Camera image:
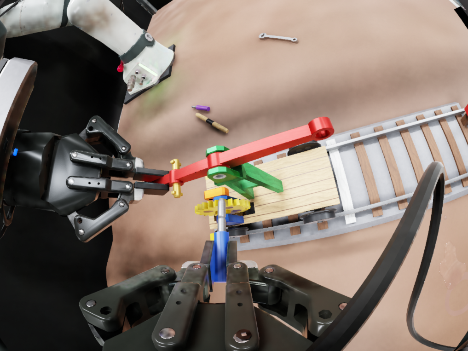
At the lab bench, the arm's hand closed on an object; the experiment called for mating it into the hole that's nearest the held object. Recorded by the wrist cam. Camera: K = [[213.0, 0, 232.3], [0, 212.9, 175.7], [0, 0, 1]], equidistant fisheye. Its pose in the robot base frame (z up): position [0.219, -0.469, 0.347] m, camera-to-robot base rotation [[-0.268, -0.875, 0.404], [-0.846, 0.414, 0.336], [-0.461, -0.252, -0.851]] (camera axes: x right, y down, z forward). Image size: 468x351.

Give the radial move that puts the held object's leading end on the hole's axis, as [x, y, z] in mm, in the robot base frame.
[-0.2, -1.0, 1.6]

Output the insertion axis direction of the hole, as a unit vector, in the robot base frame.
[0.98, -0.18, 0.01]

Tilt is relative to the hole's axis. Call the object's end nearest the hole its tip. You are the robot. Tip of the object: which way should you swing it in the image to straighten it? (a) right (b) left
b

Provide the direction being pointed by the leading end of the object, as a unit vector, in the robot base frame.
[0.96, -0.15, -0.23]

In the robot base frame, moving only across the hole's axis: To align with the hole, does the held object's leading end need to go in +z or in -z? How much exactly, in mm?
+z, 1.6 mm

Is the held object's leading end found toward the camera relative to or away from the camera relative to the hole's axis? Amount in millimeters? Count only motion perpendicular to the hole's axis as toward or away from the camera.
Unclear from this view: probably between 0.0 mm and 11.0 mm away. A closer look or another angle would help.

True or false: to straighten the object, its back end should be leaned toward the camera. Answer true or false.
false

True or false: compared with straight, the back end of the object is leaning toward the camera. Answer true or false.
true
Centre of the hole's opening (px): (219, 176)
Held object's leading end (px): (221, 198)
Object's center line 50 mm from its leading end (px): (221, 255)
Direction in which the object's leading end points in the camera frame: [-0.02, -0.84, 0.54]
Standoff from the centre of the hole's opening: 20.2 mm
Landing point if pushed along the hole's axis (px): (219, 177)
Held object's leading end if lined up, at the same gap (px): (221, 198)
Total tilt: 14°
